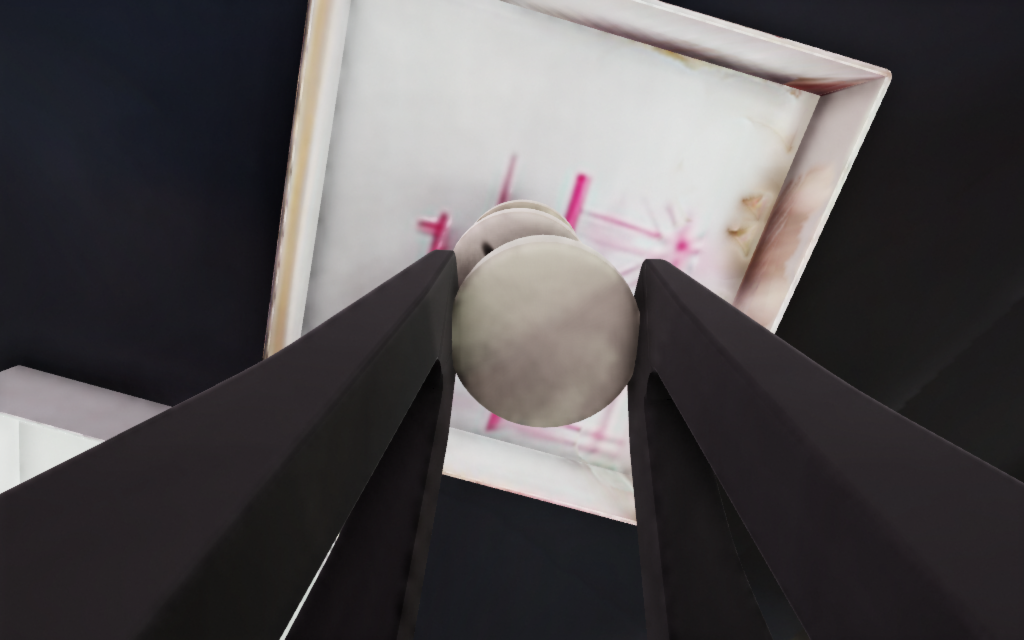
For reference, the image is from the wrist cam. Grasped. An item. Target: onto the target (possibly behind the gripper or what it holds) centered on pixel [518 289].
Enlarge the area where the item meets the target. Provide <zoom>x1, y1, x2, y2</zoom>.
<zoom>390, 140, 700, 450</zoom>
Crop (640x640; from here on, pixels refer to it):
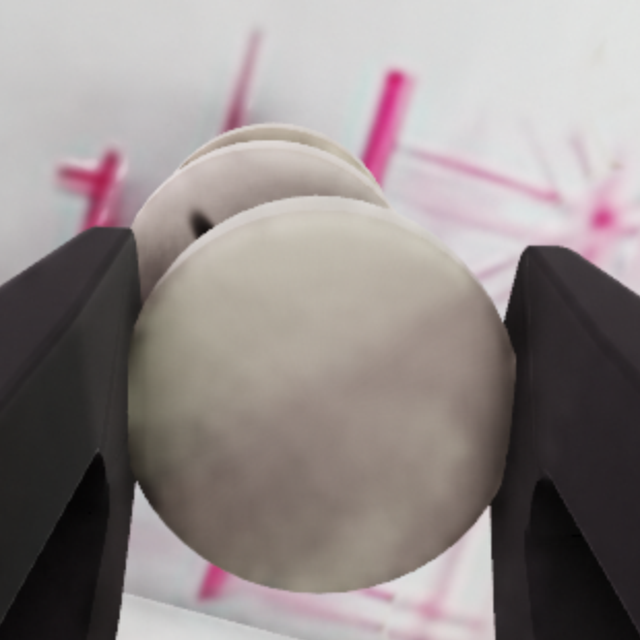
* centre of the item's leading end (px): [316, 372]
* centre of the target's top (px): [265, 308]
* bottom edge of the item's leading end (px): [313, 534]
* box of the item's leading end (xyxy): [141, 194, 494, 533]
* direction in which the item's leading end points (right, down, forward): [0.06, -0.27, 0.96]
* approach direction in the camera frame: [0.05, -0.28, 0.96]
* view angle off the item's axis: 15.5°
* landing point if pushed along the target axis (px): [314, 337]
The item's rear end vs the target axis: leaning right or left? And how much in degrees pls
0.4° left
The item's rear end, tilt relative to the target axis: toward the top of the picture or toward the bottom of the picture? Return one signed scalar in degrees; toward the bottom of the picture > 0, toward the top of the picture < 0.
-1.0
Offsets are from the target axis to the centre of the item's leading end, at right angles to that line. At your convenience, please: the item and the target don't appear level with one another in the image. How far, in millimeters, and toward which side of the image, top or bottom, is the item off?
Toward the bottom, 2.5 mm
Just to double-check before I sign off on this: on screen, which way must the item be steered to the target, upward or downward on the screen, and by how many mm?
Upward, 2.5 mm
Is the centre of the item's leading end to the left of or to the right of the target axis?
right
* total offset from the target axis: 4.8 mm
